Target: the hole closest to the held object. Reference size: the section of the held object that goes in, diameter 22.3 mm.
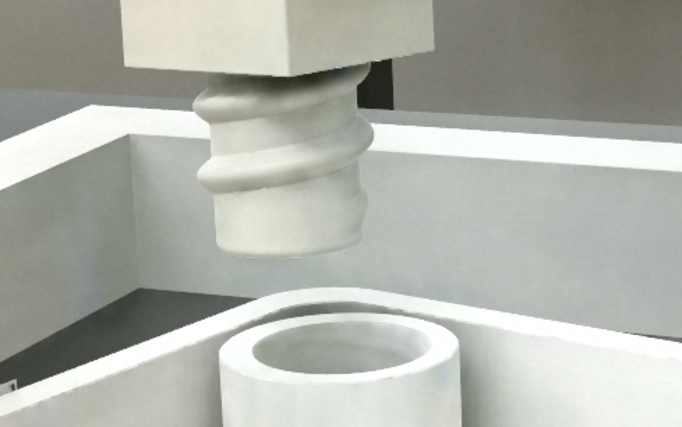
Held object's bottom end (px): (290, 246)
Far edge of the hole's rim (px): (339, 322)
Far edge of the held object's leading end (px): (290, 233)
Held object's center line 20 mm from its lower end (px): (282, 101)
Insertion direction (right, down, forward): [0.03, 0.96, 0.29]
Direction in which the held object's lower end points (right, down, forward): [0.04, 0.98, 0.21]
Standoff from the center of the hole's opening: 12.6 mm
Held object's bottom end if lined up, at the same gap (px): (336, 257)
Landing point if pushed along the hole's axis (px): (294, 334)

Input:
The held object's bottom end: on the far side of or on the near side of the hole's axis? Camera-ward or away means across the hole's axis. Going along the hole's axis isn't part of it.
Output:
Far side

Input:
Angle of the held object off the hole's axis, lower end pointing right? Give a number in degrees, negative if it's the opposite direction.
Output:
0

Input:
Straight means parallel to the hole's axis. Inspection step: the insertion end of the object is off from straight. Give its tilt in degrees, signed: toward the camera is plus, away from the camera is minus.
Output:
5°

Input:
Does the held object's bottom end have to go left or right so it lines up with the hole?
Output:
Right
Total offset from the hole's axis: 9.4 mm
